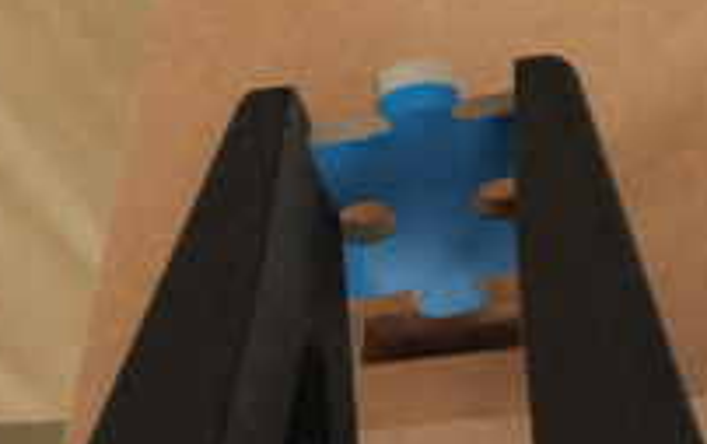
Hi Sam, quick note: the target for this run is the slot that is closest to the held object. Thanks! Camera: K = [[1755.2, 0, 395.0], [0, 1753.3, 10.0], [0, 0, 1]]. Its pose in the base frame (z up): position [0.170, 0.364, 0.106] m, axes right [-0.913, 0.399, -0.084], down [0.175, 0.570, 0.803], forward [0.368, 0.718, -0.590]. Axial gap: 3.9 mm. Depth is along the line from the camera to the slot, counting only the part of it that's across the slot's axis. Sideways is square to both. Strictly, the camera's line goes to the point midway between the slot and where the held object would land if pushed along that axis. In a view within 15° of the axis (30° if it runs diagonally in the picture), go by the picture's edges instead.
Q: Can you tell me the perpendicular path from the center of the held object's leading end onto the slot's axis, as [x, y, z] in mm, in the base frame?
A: [0.4, 0.0, 0.0]
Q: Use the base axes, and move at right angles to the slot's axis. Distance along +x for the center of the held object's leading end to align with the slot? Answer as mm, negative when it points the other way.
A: 0.4
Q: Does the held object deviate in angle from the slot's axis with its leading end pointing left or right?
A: Left
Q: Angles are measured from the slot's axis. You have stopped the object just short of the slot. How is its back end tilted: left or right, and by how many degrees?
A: Right, 14°
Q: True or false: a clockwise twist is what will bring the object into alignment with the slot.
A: True
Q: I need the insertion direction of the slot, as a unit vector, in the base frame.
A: [0.00, 1.00, 0.00]
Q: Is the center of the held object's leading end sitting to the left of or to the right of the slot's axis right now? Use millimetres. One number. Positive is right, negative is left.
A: 0.3
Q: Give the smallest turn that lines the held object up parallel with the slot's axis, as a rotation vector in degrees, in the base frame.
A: [-1, 0, 18]
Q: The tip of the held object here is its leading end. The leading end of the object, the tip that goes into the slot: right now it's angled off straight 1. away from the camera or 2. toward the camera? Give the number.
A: 1
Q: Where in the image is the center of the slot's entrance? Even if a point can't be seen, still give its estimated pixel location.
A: (466, 329)
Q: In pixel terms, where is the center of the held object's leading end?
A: (451, 305)
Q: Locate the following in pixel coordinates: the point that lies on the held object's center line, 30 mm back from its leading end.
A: (412, 72)
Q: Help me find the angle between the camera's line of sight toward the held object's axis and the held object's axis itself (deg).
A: 28 degrees
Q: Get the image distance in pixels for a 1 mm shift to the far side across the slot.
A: 10.9
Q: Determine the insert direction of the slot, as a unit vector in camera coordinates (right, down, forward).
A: [0.40, 0.57, 0.72]
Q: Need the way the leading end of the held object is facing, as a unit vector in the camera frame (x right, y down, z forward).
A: [0.10, 0.61, 0.79]
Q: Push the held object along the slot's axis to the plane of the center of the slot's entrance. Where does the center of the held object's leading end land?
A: (470, 328)
